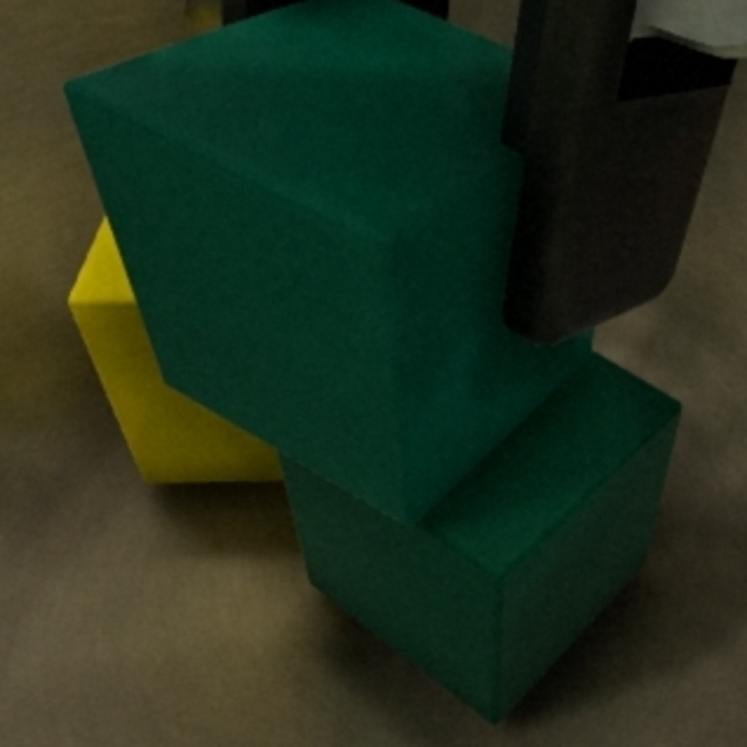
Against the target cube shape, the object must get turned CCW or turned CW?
CW
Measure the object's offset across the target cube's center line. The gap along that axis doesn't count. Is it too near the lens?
No
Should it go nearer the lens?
Yes
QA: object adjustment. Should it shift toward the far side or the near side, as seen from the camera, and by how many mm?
Near side, 4.9 mm
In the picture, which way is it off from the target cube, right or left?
left
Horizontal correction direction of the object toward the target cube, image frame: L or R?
R
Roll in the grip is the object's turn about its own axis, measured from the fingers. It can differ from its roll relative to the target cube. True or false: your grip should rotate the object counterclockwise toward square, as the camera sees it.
False
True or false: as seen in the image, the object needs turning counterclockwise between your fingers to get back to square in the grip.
False
